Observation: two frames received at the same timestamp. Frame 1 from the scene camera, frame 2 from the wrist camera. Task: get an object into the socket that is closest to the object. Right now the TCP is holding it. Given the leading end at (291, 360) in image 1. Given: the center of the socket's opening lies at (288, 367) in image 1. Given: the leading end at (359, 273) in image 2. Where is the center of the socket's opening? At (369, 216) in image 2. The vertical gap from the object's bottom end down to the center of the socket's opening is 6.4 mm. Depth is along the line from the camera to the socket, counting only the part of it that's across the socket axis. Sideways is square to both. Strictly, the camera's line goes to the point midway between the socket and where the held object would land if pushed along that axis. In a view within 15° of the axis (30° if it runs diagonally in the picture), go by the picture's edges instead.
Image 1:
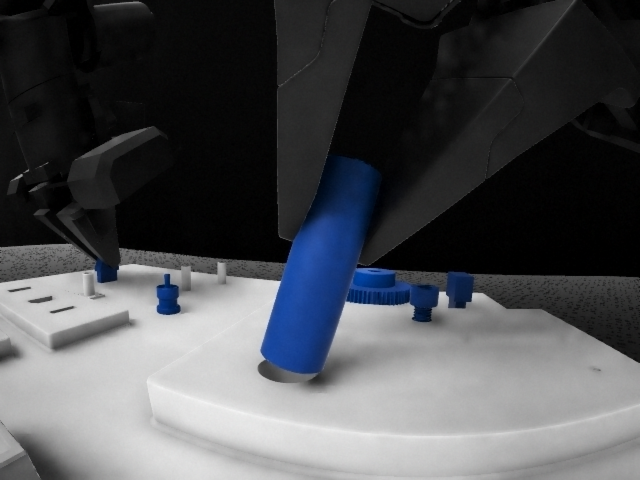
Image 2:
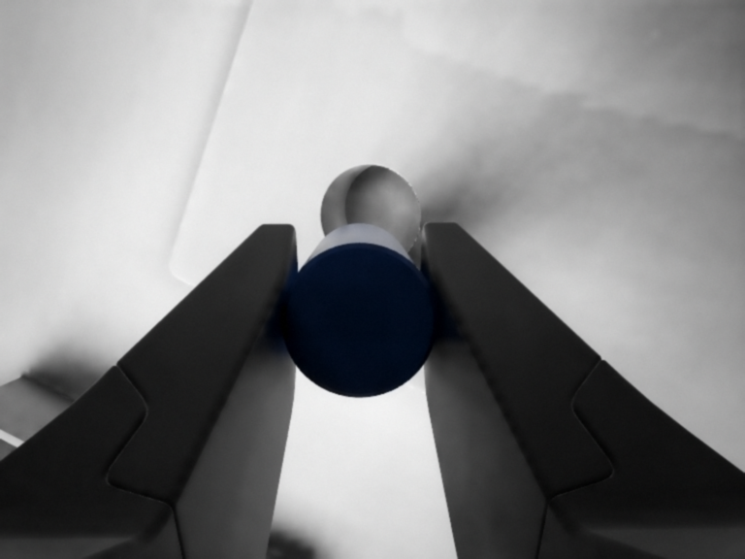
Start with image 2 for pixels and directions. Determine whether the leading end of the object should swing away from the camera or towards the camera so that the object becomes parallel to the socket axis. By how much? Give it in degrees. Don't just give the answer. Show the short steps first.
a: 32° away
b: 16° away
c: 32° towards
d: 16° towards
Leading end at (359, 273)
30 mm back along its center line: (359, 297)
If it were straight, that would be at (294, 312)
The difference has a component of 61.6 px towards the camera
At about 7.51 px/mm, that's 61.6 / 7.51 = 8.2 mm
Its back end leans asin(8.2 / 30) = 16° that way, so its leading end points away from the camera
Answer: d

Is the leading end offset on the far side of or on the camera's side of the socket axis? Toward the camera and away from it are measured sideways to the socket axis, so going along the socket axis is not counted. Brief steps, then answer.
Image 2: leading end at (359, 273), socket at (369, 216)
Image 1: leading end at (291, 360), socket at (288, 367)
Let g be the gap along the axis, d the offset away from image 2's camera, and s the offset downward in image 2
s ≈ 7.5 mm
In image 2 it looks 4.7 mm out along the axis: 0.28 g + 0.96 d - 0.09 s = 4.7
In image 1 it looks 1.9 mm out along the axis: 0.89 g - 0.23 d - 0.39 s = 1.9
Solving: g = 6.4 mm, d = 3.7 mm
Answer: Far side

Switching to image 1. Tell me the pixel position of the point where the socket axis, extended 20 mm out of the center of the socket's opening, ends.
(289, 298)

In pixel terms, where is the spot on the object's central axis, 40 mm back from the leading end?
(340, 203)

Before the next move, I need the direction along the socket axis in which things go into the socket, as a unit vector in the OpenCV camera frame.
[-0.04, 1.00, 0.04]

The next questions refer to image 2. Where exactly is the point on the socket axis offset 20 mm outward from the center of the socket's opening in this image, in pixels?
(333, 230)

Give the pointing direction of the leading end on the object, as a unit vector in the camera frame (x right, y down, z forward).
[-0.02, -0.11, 0.99]

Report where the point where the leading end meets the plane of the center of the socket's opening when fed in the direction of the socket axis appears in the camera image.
(370, 267)

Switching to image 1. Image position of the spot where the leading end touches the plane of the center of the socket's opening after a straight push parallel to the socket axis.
(291, 382)

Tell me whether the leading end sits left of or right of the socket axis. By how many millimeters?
Right, 0.7 mm

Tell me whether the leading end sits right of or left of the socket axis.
Right

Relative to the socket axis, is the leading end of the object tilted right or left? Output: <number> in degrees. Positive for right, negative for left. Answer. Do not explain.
-15

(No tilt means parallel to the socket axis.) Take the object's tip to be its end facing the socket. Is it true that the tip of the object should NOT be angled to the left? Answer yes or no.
yes

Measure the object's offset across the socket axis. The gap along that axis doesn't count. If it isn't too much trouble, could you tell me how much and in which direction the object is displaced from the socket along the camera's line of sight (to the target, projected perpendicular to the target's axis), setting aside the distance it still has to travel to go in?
8.4 mm toward the camera

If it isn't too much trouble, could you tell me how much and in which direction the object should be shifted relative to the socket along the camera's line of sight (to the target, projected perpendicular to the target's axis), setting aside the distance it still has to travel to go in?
8.4 mm away from the camera
